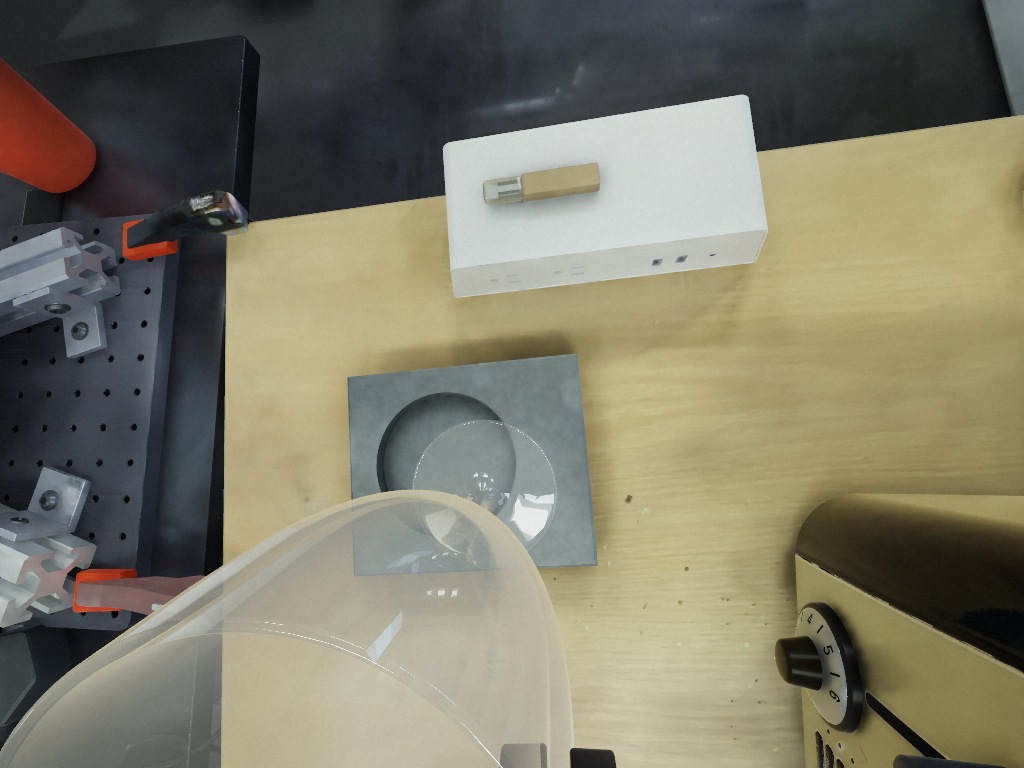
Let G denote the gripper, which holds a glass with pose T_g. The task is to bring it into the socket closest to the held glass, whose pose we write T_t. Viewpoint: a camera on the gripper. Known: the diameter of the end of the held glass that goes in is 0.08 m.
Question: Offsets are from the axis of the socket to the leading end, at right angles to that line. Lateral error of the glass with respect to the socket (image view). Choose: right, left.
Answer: Right
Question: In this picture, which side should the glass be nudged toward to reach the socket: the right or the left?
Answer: It should be nudged toward the left.
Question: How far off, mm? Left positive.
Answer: -25 mm
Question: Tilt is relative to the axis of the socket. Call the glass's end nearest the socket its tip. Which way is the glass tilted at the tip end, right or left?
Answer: Left
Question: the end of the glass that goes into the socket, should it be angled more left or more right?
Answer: right
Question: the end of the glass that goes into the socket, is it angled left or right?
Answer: left
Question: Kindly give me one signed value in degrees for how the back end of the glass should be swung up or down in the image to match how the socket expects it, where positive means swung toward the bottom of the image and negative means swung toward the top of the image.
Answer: -9°
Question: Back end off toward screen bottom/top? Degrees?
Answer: Toward screen bottom, 9°
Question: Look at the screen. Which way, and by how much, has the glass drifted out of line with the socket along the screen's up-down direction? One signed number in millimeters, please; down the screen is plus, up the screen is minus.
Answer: +15 mm
